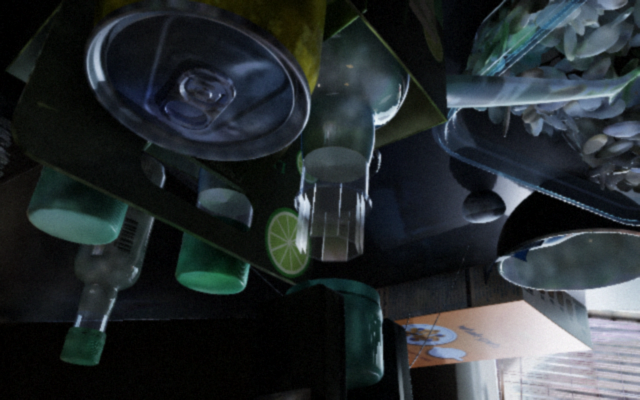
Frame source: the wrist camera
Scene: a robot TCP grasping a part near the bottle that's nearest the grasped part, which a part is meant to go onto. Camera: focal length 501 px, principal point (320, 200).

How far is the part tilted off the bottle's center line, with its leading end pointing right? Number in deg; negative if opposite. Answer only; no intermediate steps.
-3

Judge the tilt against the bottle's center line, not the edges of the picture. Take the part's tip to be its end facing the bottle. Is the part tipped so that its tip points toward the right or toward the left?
Its tip points toward the left.

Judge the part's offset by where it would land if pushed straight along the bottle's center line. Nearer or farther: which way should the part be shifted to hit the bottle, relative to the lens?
Farther

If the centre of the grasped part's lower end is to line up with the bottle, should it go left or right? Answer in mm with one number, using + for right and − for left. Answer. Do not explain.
-1.8

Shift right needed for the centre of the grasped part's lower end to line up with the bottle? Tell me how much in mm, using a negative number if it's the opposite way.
-1.8

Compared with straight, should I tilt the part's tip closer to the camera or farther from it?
Closer to the camera.
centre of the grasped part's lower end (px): (332, 297)
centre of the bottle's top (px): (329, 248)
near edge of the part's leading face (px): (333, 277)
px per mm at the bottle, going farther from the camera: 1.4
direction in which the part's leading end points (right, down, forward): [0.02, -0.84, 0.55]
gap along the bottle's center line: 18.5 mm
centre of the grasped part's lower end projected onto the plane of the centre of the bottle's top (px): (336, 234)
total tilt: 5 degrees
